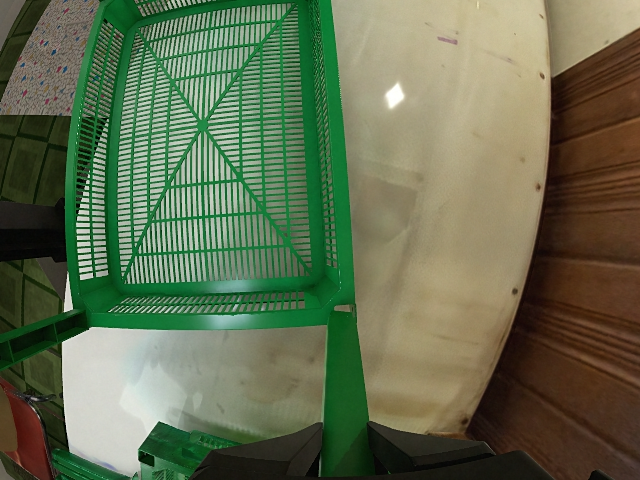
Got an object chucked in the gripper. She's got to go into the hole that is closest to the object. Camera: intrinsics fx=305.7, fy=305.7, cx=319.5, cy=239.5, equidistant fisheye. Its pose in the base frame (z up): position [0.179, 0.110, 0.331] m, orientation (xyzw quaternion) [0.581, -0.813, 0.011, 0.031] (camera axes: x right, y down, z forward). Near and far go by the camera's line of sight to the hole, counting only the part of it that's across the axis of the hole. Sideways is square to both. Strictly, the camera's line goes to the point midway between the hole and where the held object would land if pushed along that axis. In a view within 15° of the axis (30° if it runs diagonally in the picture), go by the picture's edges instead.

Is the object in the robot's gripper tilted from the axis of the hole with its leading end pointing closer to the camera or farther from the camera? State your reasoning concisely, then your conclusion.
Leading end at [340, 320]
50 mm back along its center line: [341, 359]
If it were straight, that would be at [351, 343]
The difference has a component of 10.2 px farther from the camera
At about 1.54 px/mm, that's 10.2 / 1.54 = 6.6 mm
Its rear end leans asin(6.6 / 50) = 8° that way, so its leading end points closer to the camera
Final answer: closer
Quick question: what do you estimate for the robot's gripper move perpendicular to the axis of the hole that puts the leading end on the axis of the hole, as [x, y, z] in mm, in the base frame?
[-1.2, -5.2, 0.0]
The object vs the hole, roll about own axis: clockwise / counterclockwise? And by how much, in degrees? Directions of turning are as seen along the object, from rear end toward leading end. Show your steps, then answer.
Across its leading end, its midline runs from [329, 319] to [350, 321]
Matched to the hole, that would run from [329, 320] to [350, 319]
So it's rolled about 10° clockwise
Final answer: clockwise, 10 deg
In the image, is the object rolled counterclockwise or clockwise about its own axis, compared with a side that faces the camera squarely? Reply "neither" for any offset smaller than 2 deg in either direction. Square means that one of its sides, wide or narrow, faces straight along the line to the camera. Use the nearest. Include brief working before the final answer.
Across its leading end, its midline runs from [329, 319] to [350, 321]
Square to the camera, that would run from [329, 320] to [350, 319]
So it's rolled about 10° clockwise
Final answer: clockwise
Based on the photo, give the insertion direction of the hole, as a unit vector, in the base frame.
[0.00, 0.00, -1.00]
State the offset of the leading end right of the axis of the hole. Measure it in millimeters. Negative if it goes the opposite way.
-5.0
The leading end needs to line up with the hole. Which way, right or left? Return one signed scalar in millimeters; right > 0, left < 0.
+5.0
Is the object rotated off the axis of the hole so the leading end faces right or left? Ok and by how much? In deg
right, 11 deg
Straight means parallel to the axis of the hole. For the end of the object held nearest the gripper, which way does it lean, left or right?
left
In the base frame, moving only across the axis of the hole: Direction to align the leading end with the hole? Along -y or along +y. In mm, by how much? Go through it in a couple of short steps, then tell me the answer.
Move right ≈ 5.0 mm, along [0.13, -0.99, 0.00]
Move farther from the camera ≈ 1.9 mm, along [-0.99, -0.13, 0.00]
y: 5.0 × -0.99 + 1.9 × -0.13 = -5.2 mm
Final answer: -y, 5.2 mm
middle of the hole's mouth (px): [344, 314]
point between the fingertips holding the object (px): [344, 434]
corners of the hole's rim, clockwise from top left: [333, 305], [354, 304], [355, 323], [335, 325]
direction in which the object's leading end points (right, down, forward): [0.04, -0.22, 0.97]
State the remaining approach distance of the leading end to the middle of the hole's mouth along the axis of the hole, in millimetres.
Hard to tell from this far: probably 0 to 23 mm. A closer look would help.
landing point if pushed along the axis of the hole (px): [338, 315]
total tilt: 13 deg
